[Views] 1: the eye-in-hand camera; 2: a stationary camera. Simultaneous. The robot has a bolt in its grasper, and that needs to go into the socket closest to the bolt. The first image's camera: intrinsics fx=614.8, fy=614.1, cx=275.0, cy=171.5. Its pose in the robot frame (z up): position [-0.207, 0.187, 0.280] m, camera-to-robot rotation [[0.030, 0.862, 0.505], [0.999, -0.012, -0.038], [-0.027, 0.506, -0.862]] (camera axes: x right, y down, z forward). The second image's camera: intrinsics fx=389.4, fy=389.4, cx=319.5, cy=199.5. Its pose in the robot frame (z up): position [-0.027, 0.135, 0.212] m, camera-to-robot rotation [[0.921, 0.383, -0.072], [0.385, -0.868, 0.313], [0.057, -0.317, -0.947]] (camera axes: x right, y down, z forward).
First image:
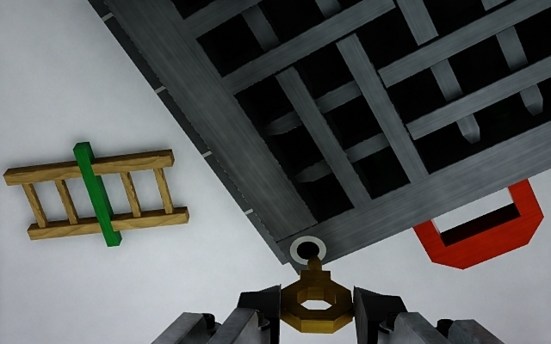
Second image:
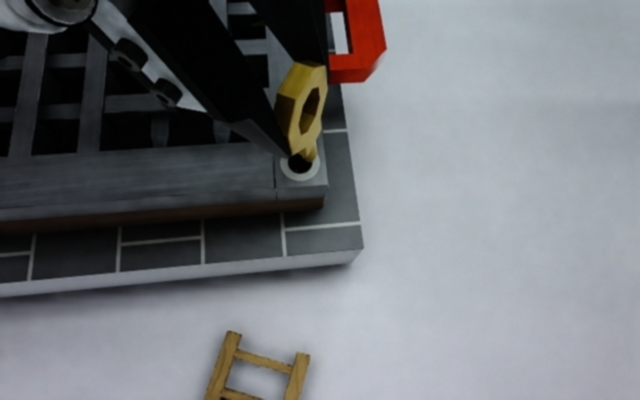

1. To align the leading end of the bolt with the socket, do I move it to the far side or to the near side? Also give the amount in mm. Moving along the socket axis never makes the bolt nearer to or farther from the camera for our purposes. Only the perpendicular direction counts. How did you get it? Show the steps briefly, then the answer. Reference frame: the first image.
The first image: leading end at [314, 258], socket at [308, 250]
The second image: leading end at [310, 158], socket at [300, 162]
Let g be the gap along the axis, d the offset away from the first image's camera, and s the offset to the right in the first image
s ≈ 2.4 mm
In the first image it looks 3.4 mm out along the axis: 0.61 g + 0.79 d - 0.01 s = 3.4
In the second image it looks 3.7 mm across the axis (right is positive): 0.93 d + 0.36 s = 3.7
Solving: g = 1.7 mm, d = 3.0 mm
Answer: Near side, 3.0 mm
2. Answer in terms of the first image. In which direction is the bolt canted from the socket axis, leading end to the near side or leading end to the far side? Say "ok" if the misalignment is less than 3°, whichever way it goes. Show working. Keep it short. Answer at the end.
Leading end at [314, 258]
30 mm back along its center line: [316, 300]
If it were straight, that would be at [316, 309]
The difference has a component of 7.9 px to the near side
At about 2.03 px/mm, that's 7.9 / 2.03 = 3.9 mm
Its back end leans asin(3.9 / 30) = 7° that way, so its leading end points to the far side
Answer: Far side
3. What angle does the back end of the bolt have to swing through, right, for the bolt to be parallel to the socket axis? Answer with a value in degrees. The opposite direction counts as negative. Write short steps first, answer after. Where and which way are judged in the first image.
Leading end at [314, 258]
30 mm back along its center line: [316, 300]
If it were straight, that would be at [316, 309]
The difference has a component of 0.1 px left
At about 2.7 px/mm, that's 0.1 / 2.7 = 0.0 mm
Its back end leans asin(0.0 / 30) = 0° that way
Answer: 0
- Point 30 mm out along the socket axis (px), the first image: [309, 300]
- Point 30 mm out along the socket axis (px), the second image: [300, 122]
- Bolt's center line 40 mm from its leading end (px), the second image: [297, 92]
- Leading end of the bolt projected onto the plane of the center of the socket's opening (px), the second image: [310, 159]
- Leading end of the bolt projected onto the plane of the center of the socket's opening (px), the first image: [314, 256]
